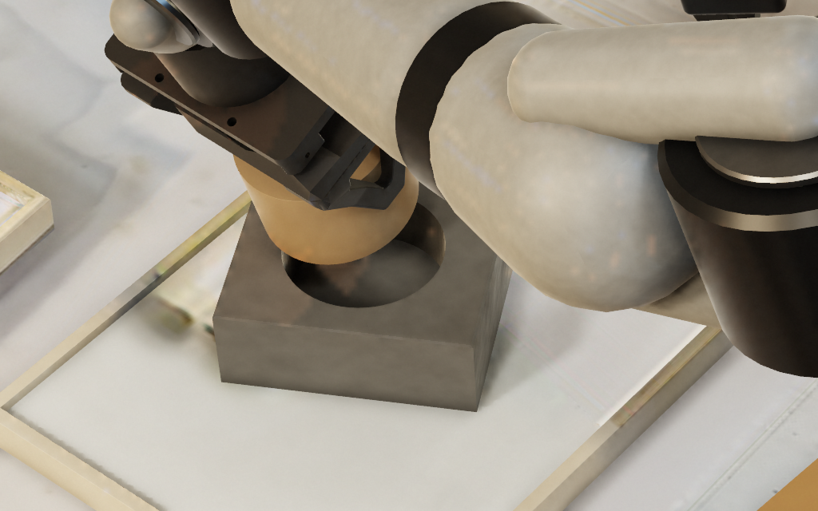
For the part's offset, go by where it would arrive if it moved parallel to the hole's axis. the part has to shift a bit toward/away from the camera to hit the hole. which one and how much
toward, 18 mm

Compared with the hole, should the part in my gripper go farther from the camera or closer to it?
It should go closer to the camera.

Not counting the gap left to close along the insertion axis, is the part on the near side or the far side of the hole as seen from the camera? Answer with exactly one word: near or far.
far

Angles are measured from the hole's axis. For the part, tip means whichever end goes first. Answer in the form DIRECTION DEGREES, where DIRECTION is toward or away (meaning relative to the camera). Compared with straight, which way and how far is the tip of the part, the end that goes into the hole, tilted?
away 9

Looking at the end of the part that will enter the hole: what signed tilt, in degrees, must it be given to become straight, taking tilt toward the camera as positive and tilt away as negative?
9°

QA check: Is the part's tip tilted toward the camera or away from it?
The tip is tilted 9° away from the camera.

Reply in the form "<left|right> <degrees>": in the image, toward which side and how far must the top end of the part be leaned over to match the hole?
right 11

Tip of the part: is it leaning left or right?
Right.

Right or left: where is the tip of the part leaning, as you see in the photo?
right

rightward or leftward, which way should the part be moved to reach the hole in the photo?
rightward

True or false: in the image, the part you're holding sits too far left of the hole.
True
